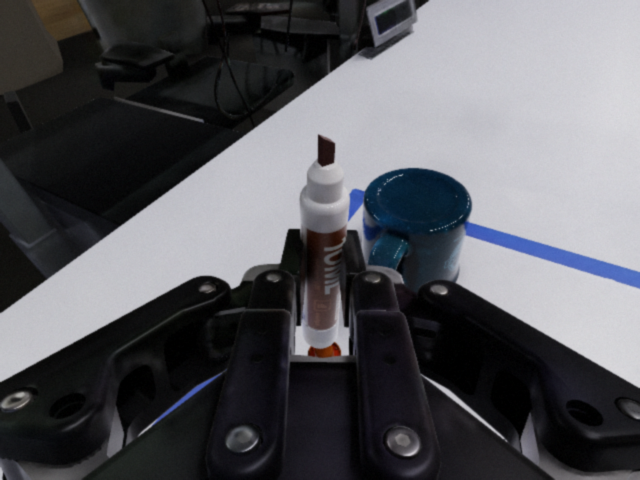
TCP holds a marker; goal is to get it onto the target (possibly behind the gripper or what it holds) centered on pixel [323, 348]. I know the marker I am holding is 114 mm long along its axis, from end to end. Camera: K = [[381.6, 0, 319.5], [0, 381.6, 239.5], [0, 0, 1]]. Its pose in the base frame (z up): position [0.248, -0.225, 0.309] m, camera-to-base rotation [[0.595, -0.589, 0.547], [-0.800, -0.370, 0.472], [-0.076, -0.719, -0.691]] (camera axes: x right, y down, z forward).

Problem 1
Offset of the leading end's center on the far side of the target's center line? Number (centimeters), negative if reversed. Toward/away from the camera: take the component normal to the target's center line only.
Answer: -0.16
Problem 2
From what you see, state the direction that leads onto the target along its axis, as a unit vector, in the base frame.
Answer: [0.00, 0.00, -1.00]
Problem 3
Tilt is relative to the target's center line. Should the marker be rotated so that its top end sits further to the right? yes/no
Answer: no
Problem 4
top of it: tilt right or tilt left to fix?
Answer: left
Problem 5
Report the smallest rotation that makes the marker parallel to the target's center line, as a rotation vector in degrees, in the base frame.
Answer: [-6, -1, 0]
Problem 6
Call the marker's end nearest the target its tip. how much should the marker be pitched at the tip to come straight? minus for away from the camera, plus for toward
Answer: +3°
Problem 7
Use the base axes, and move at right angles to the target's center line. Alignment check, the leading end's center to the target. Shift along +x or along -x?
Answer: +x
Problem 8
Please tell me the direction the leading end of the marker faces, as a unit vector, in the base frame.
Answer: [-0.03, 0.10, -0.99]
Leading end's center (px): (320, 332)
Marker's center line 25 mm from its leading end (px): (321, 304)
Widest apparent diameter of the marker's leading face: 35 px
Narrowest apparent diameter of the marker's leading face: 31 px
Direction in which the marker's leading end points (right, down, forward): [-0.02, 0.69, 0.72]
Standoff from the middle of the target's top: 1.85 cm
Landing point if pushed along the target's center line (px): (322, 351)
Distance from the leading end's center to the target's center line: 0.18 cm
